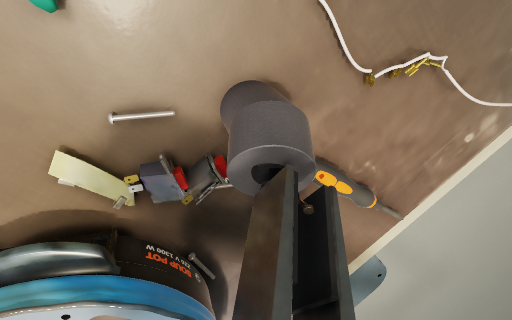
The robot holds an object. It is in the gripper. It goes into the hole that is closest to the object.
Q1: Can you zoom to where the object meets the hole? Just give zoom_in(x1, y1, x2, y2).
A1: zoom_in(240, 140, 340, 240)
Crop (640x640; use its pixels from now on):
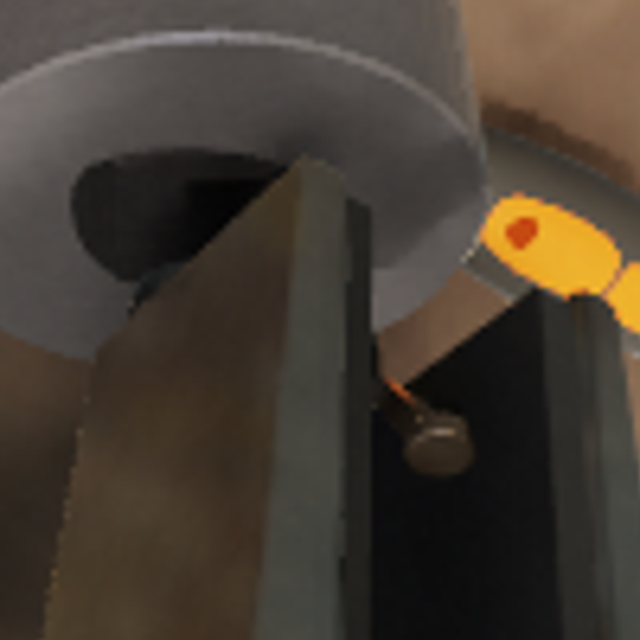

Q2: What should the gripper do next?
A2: Tilt the object's back end 4° right and 11° farther from the camera, pivoting on its leading end. Shift the object 4.2 mm left. Then slide it straight in.
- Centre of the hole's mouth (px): [200, 225]
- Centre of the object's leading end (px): [255, 346]
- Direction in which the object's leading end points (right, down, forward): [0.08, -0.66, 0.75]
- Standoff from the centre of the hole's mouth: 12.6 mm
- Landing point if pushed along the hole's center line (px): [247, 225]
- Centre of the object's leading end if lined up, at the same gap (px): [205, 346]
